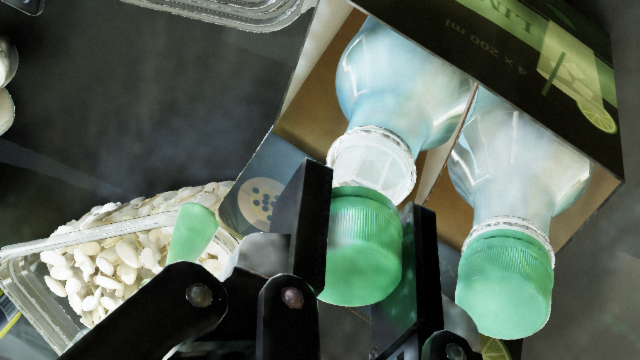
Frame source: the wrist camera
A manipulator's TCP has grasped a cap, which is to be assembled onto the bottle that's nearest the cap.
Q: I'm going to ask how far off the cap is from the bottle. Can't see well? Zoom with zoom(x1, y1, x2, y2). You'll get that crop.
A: zoom(280, 150, 440, 310)
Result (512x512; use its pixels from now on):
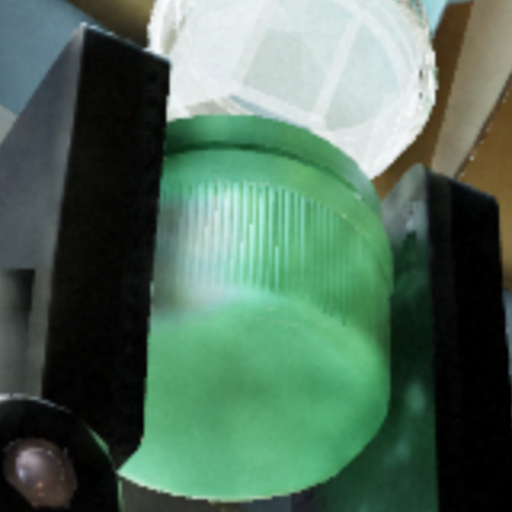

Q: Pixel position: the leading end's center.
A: x=228, y=221

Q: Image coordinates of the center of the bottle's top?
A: x=239, y=183

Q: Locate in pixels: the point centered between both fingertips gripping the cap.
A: x=233, y=179

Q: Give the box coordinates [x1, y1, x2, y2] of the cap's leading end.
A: [75, 111, 383, 320]

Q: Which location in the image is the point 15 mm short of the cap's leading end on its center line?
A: x=223, y=367

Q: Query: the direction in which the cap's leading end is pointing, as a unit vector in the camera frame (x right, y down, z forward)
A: [0.06, -0.69, 0.72]

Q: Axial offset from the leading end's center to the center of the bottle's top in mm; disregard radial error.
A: 5.5 mm

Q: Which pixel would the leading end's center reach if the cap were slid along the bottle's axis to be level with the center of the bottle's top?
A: x=245, y=180

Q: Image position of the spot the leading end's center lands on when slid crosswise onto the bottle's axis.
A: x=222, y=224

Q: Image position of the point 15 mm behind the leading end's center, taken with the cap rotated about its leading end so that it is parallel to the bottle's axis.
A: x=177, y=343

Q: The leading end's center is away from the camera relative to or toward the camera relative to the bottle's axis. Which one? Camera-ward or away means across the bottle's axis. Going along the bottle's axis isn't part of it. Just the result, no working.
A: toward

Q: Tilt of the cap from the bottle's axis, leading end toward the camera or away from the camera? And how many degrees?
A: toward, 4 deg

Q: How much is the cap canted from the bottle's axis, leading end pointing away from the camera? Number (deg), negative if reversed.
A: -4

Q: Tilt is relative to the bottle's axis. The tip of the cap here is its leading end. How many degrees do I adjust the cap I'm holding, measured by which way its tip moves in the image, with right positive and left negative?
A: 15°

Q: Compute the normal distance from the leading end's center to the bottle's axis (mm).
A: 0.7 mm
